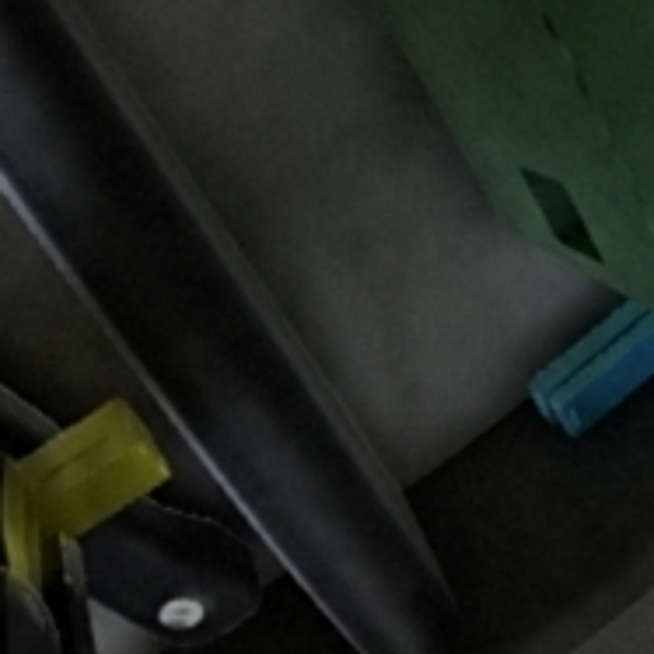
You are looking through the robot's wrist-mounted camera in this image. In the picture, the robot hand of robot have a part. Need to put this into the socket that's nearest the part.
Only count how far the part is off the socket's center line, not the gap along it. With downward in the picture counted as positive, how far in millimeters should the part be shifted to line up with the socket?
+8.4 mm

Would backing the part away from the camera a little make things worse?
No

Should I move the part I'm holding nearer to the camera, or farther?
I should move it farther.
